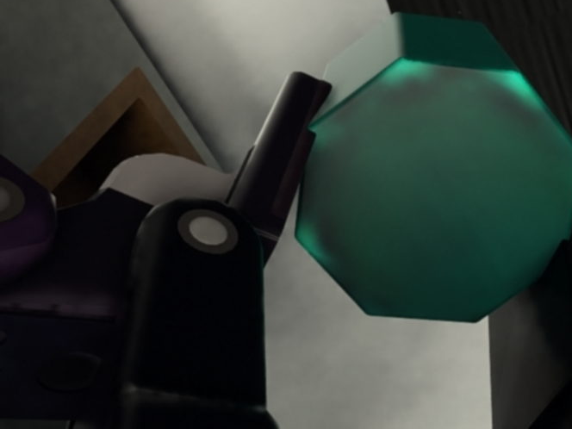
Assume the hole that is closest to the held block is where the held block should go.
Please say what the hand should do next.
Tilt the held block's rear end 21.7° down in the image and 9.1° closer to the camera, pivoting on its leading end. Twist it 8.1° counterclockwise, as seen from its rear end. Move the held block 4 mm up in the image and 1 mm closer to the camera. Then push it straight in.
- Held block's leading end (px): (339, 218)
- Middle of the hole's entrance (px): (145, 245)
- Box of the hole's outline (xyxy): [2, 94, 243, 420]
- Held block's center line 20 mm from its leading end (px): (437, 145)
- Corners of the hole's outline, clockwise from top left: (139, 94), (243, 246), (154, 420), (2, 245)
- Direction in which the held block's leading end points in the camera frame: [-0.79, 0.60, 0.11]
